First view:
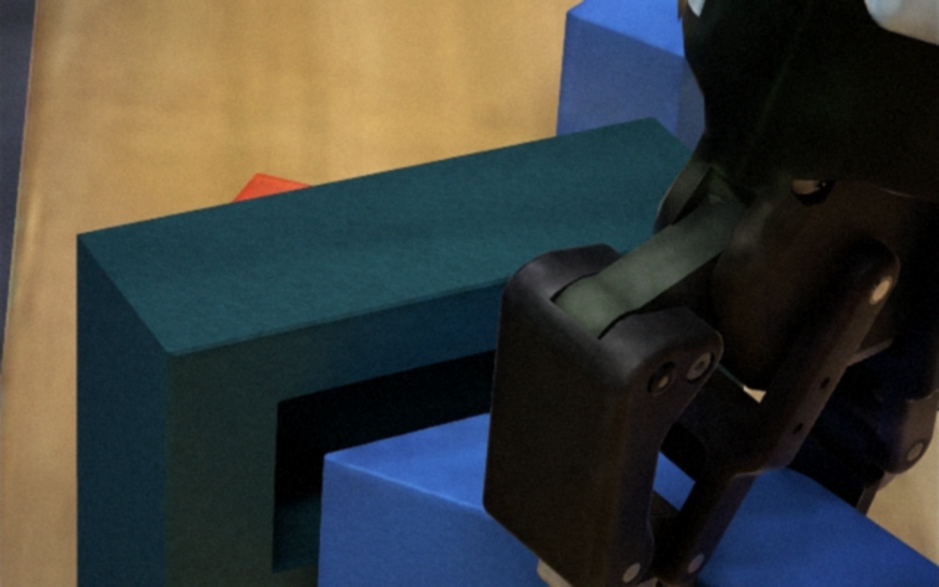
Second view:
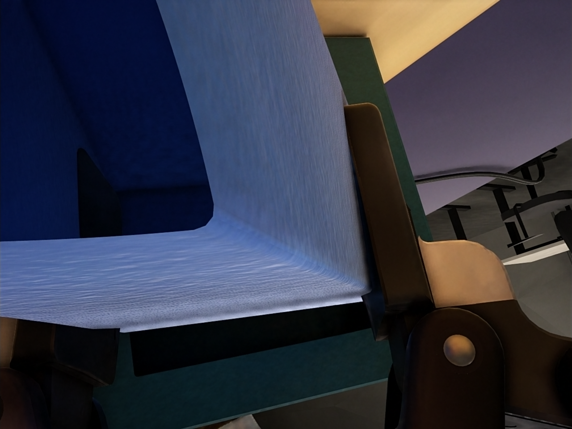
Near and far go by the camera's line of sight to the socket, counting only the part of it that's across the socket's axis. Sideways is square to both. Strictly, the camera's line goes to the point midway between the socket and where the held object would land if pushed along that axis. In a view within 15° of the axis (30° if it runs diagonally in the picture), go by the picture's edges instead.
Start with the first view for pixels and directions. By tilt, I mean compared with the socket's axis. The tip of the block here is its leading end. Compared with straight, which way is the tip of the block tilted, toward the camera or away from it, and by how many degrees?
Away from the camera, 2°
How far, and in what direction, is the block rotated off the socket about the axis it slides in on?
3 degrees clockwise
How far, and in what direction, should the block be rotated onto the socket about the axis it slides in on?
3 degrees counterclockwise
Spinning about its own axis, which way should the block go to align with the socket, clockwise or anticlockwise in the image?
It should go anticlockwise.
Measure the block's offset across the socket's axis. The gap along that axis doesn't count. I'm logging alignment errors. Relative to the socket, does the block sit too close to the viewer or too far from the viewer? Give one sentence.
It sits too far from the viewer.
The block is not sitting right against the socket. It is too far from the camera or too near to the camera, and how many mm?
Too far from the camera, by 7 mm.
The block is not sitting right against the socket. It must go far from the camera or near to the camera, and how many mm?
Near to the camera, by 7 mm.
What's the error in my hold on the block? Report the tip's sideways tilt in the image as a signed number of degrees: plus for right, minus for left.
-8°
